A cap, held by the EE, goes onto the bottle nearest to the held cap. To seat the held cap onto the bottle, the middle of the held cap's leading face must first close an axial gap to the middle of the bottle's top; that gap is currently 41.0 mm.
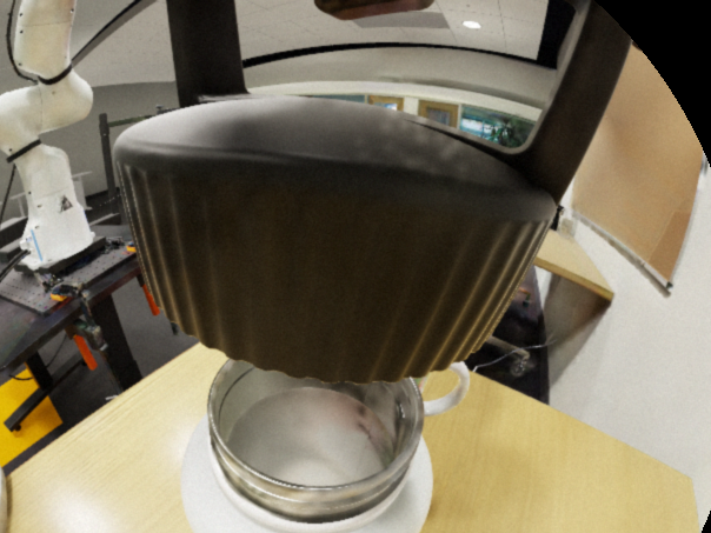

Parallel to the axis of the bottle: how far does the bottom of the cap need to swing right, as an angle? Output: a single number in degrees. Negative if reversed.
3.6
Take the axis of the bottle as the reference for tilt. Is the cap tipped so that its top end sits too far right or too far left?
right
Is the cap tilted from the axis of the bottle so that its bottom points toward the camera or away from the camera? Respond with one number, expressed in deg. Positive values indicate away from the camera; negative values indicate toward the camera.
9.9
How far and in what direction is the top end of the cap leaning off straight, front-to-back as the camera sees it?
9.9° toward the camera
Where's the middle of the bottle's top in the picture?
[317, 391]
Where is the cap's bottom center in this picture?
[327, 237]
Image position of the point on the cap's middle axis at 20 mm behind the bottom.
[339, 134]
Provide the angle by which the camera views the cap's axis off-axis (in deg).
62.1
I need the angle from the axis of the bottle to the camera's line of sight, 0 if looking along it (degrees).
44.1
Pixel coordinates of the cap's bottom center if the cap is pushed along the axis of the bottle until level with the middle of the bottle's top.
[316, 391]
